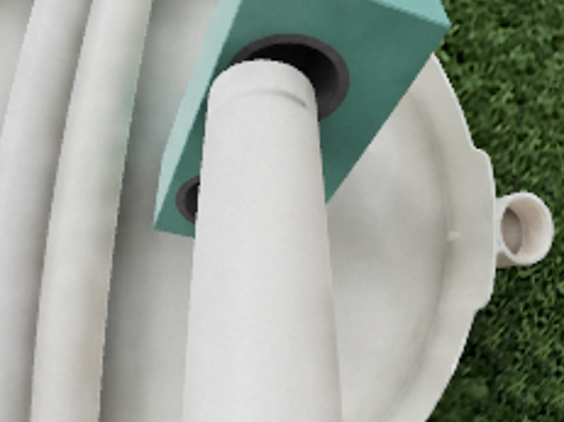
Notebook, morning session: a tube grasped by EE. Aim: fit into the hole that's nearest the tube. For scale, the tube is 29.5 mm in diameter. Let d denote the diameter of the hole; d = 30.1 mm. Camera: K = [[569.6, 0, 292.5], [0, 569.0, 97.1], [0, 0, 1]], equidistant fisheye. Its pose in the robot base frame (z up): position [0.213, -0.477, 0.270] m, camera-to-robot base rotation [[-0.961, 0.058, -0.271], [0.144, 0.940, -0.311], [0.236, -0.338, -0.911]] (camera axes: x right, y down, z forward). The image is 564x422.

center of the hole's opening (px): (287, 84)
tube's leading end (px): (262, 100)
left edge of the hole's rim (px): (234, 86)
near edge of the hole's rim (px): (286, 42)
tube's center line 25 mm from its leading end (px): (261, 169)
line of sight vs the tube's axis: 43 degrees
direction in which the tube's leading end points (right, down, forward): [-0.03, -0.67, 0.74]
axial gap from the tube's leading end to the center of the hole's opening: 7.0 mm
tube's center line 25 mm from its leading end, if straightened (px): (262, 169)
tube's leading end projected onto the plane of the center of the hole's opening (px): (262, 84)

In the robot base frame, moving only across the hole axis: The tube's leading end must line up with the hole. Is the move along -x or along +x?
-x

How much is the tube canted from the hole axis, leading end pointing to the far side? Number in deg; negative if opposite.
0

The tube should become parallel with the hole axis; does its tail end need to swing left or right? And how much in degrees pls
1 degree right

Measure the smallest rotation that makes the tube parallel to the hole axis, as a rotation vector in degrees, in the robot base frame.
[0, 0, 1]

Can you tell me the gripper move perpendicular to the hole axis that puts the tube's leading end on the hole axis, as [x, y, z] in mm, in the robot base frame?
[-7.0, 1.0, 1.1]

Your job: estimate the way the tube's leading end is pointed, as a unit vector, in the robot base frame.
[-0.21, -0.87, -0.45]

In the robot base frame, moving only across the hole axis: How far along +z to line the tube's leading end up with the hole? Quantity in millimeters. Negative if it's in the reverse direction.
1.1
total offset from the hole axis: 7.2 mm
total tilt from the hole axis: 1 degree
